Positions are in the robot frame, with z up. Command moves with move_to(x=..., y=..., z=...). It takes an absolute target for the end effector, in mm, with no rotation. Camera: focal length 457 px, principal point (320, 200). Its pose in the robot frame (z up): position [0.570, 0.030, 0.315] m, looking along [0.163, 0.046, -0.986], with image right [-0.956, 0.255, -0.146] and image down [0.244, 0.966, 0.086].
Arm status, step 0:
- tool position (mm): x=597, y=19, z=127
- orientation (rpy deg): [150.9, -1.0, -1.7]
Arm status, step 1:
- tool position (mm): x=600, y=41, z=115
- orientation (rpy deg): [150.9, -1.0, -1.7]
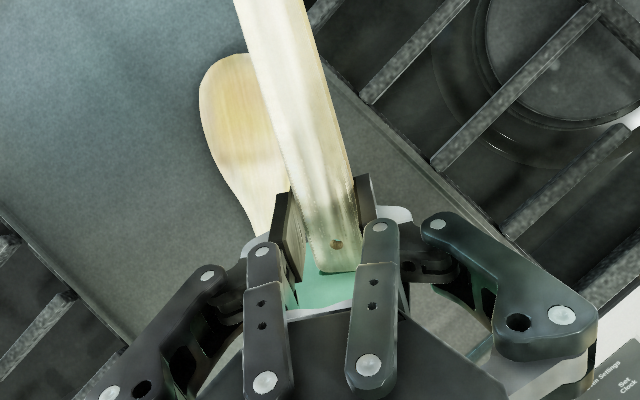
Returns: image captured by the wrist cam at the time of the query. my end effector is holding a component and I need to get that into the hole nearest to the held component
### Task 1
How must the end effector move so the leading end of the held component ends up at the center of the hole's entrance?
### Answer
move_to(x=600, y=42, z=113)
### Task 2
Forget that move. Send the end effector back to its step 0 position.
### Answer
move_to(x=597, y=19, z=127)
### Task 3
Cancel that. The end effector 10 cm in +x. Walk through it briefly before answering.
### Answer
Now at x=600, y=41, z=115
Move by x=100, y=0, z=0
x: 600 + 100 = 700
y: 41 + 0 = 41
z: 115 + 0 = 115
Answer: move_to(x=700, y=41, z=115)
